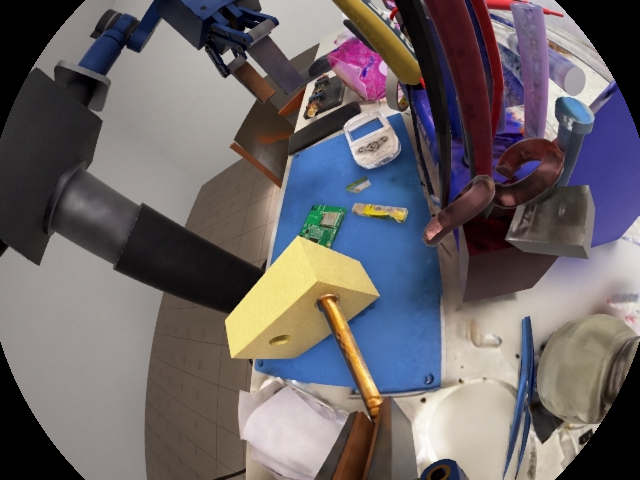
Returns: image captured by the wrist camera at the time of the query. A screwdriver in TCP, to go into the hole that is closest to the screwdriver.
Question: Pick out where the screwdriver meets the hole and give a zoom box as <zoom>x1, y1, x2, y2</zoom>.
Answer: <zoom>280, 270, 390, 380</zoom>
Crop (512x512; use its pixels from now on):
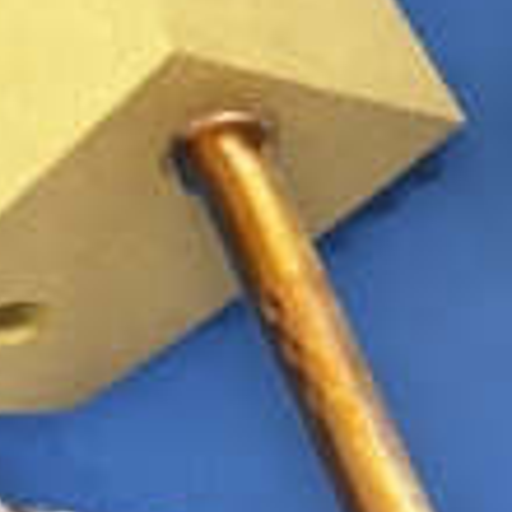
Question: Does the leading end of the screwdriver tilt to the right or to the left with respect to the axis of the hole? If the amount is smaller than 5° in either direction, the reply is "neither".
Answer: neither
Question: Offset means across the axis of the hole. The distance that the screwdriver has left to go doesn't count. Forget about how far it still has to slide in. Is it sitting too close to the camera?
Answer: Yes
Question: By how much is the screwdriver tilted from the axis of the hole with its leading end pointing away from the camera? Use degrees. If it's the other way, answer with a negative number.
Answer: 2
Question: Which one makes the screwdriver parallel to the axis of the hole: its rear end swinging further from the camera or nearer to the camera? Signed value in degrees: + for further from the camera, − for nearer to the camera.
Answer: 2
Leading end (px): (216, 130)
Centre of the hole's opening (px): (221, 147)
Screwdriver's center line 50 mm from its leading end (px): (363, 462)
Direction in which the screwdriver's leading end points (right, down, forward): [-0.33, -0.65, 0.68]
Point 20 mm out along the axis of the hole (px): (275, 267)
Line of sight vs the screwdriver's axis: 61°
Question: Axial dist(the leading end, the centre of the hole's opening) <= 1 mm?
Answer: Yes
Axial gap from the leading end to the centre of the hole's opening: 1 mm
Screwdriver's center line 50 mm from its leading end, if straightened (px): (368, 462)
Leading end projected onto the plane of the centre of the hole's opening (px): (214, 126)
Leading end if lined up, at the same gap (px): (223, 151)
